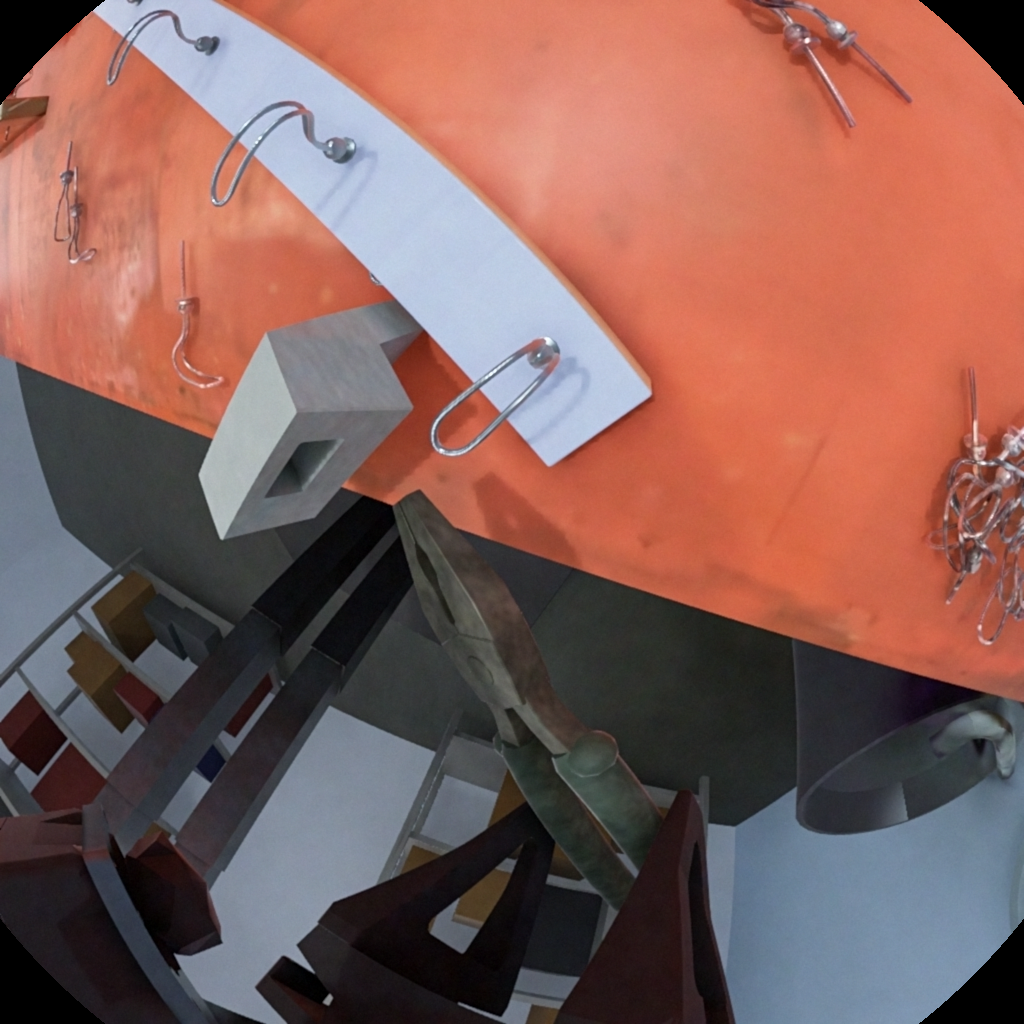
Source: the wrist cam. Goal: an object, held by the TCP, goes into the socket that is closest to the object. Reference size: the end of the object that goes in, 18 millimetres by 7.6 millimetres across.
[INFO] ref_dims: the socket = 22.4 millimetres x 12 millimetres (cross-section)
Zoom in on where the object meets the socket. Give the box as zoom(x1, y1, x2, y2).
zoom(140, 240, 660, 760)
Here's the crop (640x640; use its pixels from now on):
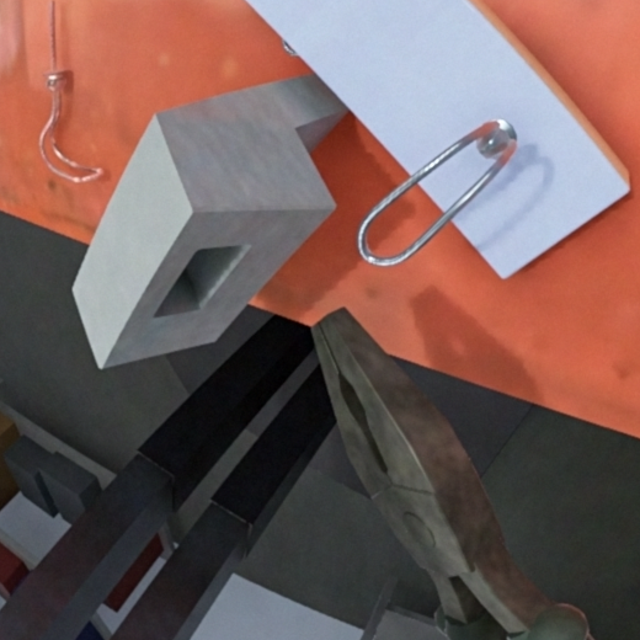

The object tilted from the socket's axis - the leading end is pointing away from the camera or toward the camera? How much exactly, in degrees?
10 degrees toward

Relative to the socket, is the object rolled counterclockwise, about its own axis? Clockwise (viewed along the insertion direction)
Yes

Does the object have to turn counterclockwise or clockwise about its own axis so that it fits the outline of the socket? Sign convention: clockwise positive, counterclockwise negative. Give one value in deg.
18

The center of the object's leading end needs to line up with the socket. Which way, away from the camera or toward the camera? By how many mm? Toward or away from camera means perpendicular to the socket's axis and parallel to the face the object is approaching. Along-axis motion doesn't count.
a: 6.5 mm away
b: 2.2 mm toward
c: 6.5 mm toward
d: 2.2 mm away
c

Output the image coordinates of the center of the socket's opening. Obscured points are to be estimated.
(199, 282)

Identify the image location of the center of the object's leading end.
(327, 316)

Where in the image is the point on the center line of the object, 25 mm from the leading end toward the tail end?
(389, 432)

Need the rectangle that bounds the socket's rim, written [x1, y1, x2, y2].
[151, 244, 253, 318]

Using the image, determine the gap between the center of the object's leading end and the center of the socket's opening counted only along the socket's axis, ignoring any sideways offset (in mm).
15.2

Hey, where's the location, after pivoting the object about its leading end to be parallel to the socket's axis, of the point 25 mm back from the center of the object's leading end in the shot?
(391, 433)

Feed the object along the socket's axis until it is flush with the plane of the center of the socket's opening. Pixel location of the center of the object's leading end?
(292, 250)

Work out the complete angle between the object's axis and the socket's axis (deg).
10
